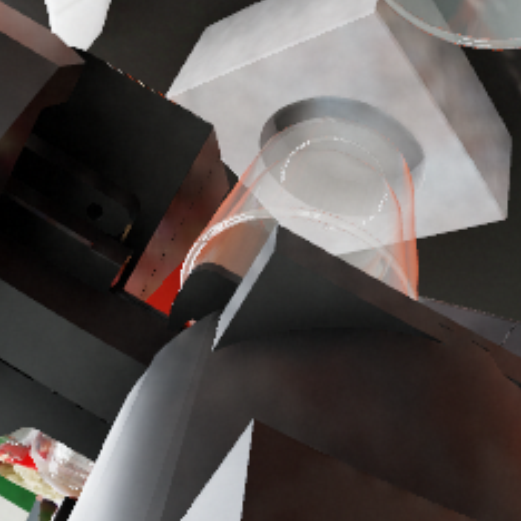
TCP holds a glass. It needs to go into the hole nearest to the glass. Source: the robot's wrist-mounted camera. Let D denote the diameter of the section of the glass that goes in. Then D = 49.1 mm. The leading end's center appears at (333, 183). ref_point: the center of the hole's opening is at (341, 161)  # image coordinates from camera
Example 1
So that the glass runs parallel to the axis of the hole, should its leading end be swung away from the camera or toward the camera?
toward
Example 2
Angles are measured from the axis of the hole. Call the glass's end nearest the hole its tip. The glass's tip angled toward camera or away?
away
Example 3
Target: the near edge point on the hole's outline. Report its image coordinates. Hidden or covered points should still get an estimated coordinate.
(359, 99)
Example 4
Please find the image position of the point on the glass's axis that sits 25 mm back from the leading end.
(319, 231)
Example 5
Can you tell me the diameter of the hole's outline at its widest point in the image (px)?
170 px
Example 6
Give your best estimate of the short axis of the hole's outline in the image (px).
115 px
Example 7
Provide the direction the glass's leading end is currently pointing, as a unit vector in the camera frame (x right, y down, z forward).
[0.23, -0.46, 0.86]
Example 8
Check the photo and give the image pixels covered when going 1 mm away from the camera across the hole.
2.3
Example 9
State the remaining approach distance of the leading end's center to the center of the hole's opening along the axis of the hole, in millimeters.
8.4 mm
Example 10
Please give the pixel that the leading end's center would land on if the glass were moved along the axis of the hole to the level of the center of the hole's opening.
(339, 163)
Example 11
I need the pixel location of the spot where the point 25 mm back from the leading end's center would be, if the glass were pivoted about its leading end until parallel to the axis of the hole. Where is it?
(313, 250)
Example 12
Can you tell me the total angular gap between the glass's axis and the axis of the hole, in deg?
18 degrees
